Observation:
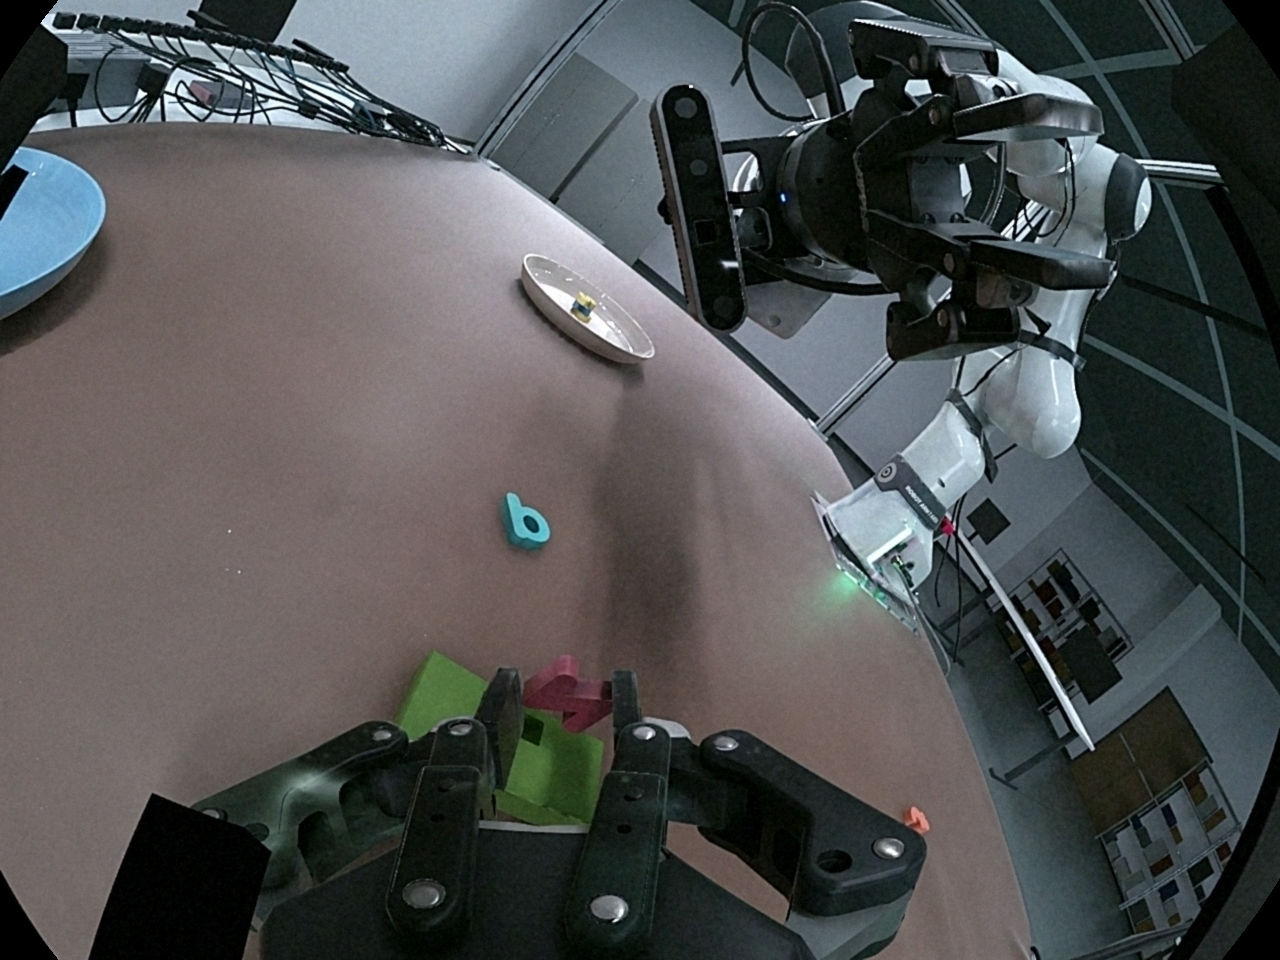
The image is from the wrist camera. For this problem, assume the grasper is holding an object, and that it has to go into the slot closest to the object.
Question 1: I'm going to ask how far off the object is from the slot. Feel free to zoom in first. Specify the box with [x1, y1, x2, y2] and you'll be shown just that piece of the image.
[440, 630, 640, 830]
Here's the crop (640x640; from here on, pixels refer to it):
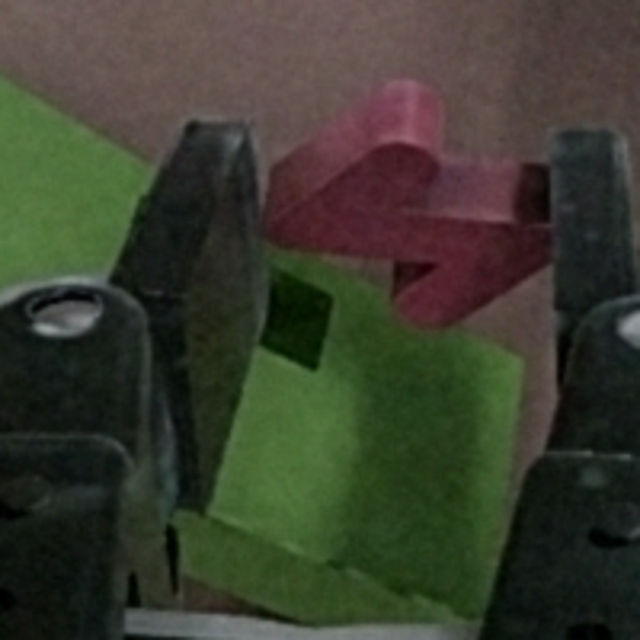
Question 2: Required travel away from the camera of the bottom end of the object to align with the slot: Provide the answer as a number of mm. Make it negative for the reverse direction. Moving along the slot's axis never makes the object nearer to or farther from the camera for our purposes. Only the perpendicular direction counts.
5
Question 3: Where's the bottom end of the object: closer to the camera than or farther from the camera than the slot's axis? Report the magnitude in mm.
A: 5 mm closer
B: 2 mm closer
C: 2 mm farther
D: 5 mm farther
A
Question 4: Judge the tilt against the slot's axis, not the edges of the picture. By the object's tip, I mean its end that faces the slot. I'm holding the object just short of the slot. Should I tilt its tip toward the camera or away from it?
Away from the camera.
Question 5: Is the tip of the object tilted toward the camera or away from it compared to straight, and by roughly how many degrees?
Toward the camera, 10°
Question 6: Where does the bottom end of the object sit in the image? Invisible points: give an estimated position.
[345, 260]
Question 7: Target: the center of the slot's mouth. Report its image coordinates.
[228, 285]
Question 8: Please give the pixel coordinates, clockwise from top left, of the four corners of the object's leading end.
[262, 179], [430, 276], [428, 337], [252, 240]
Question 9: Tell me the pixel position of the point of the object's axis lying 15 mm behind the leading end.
[440, 193]
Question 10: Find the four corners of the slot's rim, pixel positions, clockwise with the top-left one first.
[141, 193], [334, 297], [317, 373], [114, 269]
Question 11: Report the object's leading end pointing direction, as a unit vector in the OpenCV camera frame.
[-0.71, 0.65, 0.27]
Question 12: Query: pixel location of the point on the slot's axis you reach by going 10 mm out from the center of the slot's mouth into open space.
[270, 253]
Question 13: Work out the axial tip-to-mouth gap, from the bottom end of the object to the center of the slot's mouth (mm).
25
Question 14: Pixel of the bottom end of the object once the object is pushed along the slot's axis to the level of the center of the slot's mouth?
[231, 340]
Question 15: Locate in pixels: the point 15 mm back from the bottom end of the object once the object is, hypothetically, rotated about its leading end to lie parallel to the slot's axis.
[426, 201]
